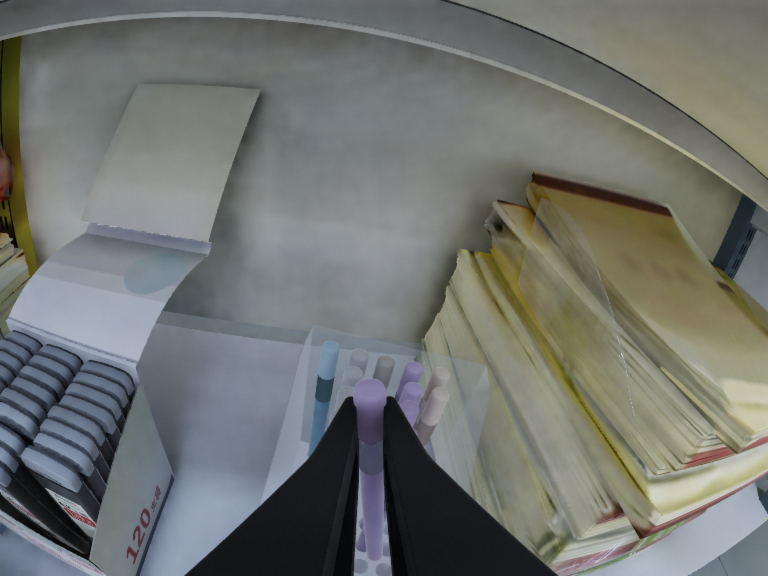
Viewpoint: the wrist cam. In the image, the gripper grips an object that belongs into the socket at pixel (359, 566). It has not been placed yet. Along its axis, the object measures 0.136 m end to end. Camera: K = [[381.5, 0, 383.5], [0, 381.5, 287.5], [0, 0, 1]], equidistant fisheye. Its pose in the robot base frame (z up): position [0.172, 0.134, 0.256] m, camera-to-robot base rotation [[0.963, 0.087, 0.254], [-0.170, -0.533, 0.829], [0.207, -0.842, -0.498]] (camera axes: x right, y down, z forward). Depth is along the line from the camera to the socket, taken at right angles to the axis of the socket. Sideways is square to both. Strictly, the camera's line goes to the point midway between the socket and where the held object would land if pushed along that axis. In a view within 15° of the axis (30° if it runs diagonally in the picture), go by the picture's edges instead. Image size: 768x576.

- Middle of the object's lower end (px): [374, 554]
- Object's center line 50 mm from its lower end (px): [373, 520]
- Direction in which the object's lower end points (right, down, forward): [-0.01, 0.85, 0.53]
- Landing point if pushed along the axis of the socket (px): [371, 559]
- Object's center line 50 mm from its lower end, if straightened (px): [396, 518]

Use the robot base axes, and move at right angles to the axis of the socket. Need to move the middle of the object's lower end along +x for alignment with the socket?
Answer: No

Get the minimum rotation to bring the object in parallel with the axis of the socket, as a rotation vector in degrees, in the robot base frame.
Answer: [1, 11, 0]

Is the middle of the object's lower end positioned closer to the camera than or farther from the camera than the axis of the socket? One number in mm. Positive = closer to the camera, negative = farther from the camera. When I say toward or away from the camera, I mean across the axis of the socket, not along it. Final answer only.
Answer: -7.1

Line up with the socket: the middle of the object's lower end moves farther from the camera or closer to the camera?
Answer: Closer

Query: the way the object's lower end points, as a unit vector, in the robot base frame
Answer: [0.20, -0.01, -0.98]

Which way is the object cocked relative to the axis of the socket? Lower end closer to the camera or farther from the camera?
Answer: Farther

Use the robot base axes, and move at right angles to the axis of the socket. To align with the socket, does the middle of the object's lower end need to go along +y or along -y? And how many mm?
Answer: -y, 3.6 mm
